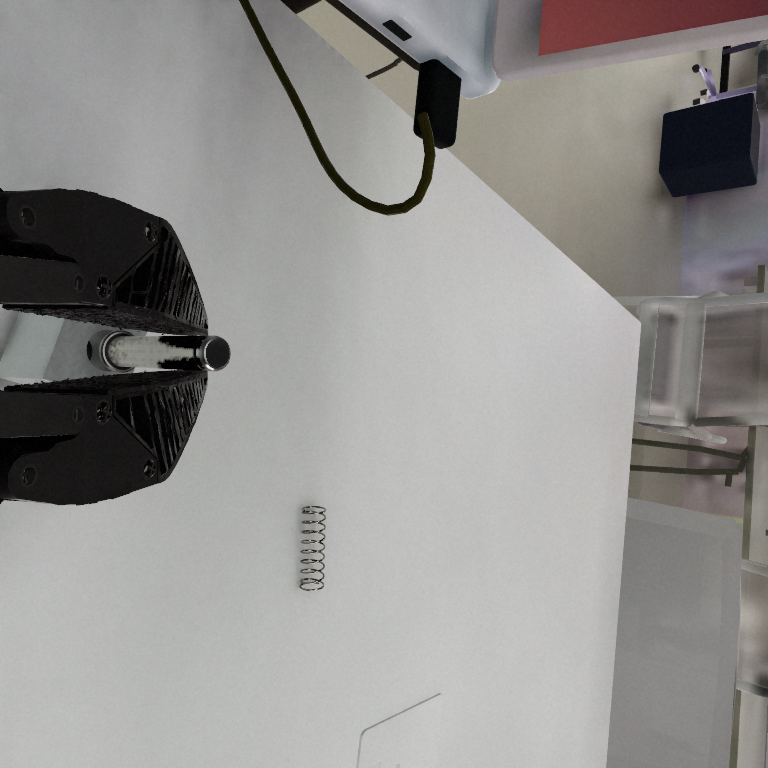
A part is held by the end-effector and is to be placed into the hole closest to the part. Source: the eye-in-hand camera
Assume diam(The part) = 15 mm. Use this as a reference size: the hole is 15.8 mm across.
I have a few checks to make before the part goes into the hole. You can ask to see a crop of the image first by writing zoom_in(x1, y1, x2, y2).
zoom_in(20, 270, 240, 490)
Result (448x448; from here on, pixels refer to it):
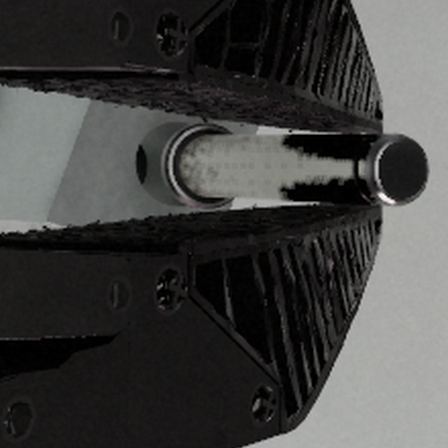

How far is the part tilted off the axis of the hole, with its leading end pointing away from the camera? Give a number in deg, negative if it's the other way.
-1

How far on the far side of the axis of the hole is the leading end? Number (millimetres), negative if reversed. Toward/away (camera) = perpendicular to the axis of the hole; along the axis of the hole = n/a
-3.7

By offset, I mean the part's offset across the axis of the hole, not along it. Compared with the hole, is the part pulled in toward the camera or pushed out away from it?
Pulled in

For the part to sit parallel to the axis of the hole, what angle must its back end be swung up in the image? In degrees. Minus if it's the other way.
1

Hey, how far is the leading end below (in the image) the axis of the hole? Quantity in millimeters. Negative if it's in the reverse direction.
0.4

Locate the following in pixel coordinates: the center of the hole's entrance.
(179, 164)

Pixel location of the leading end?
(202, 166)

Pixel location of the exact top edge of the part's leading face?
(201, 123)

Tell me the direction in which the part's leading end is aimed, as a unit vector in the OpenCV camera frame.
[-0.79, -0.05, 0.62]

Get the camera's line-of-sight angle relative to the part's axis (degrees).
27°

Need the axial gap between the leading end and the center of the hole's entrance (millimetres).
16.3 mm

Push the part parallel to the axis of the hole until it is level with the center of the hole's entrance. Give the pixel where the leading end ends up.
(159, 166)

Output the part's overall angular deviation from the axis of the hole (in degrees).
1°
